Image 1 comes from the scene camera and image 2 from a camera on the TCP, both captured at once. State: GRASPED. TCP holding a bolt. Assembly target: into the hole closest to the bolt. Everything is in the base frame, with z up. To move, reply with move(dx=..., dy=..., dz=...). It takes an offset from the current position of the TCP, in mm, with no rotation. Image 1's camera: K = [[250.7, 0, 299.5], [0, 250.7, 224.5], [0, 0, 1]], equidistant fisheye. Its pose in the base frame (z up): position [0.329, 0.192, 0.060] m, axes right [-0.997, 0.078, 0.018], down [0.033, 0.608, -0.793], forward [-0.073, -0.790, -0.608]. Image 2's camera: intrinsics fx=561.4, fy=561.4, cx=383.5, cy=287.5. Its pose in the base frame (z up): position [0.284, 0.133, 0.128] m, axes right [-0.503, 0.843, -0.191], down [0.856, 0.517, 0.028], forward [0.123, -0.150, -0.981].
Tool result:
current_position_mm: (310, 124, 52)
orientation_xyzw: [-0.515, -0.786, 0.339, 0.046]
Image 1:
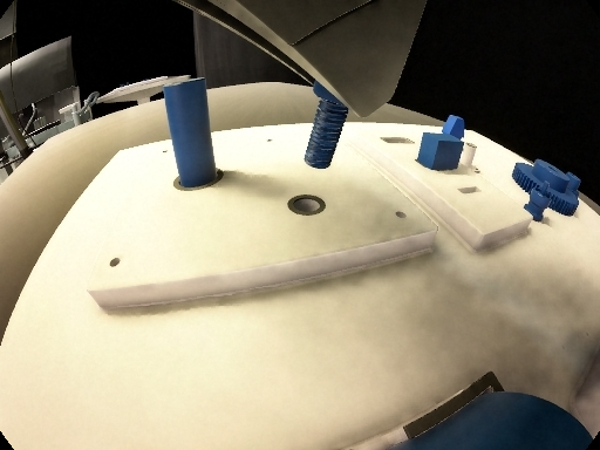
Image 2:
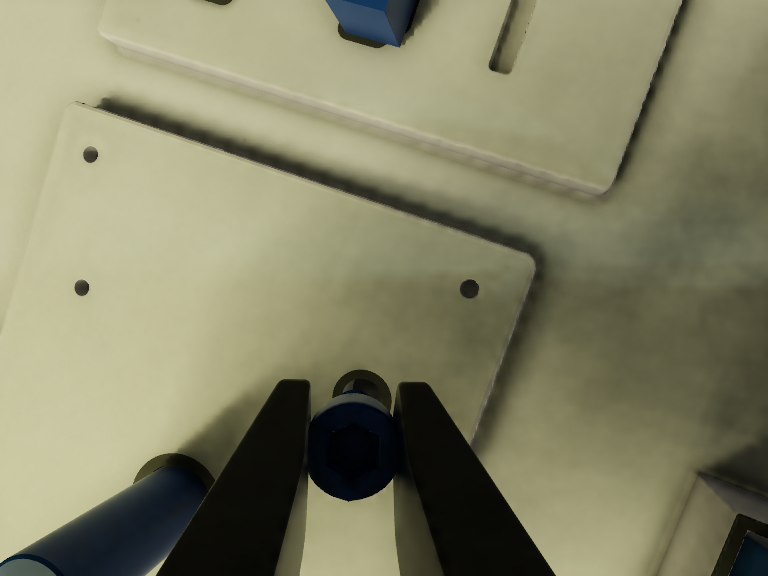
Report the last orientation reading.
[-0.515, -0.786, 0.339, 0.046]
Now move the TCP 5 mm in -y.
move(dx=0, dy=-5, dz=0)
